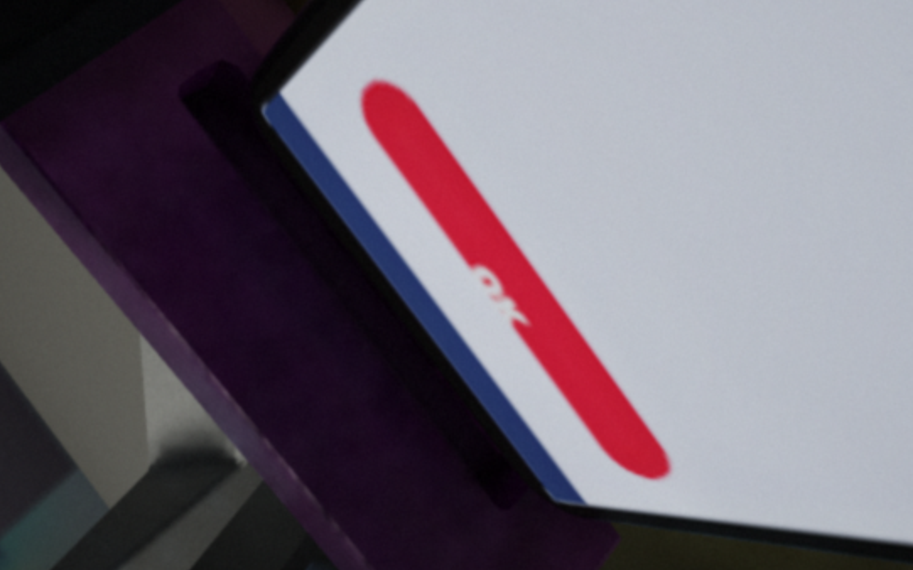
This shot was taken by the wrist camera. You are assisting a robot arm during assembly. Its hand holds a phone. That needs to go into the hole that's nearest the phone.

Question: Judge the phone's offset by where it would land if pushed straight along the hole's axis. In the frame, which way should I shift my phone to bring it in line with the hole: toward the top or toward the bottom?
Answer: top

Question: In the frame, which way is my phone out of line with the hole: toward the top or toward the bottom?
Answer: bottom

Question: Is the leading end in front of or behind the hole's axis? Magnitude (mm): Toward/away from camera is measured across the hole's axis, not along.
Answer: 6 mm behind

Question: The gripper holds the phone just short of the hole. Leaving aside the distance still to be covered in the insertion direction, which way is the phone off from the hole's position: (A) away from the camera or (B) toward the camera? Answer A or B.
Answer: A

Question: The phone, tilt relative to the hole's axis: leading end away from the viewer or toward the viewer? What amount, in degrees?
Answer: 5 deg toward

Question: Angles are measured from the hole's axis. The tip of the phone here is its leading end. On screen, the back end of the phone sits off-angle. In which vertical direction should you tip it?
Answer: Down

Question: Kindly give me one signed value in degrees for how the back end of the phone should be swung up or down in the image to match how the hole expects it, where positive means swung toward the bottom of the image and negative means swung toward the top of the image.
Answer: +4°

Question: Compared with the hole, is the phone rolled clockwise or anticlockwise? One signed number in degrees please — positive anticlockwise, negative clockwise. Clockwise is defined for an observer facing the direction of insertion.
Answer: 0
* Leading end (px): [412, 303]
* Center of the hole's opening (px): [371, 294]
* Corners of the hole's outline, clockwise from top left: [170, 87], [227, 52], [543, 471], [504, 517]
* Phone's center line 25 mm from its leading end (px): [518, 271]
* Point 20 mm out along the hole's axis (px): [435, 280]
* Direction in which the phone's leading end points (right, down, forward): [-0.49, 0.21, 0.84]
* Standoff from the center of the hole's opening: 1 mm
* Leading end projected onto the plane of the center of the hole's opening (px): [408, 303]
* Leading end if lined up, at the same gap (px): [374, 293]
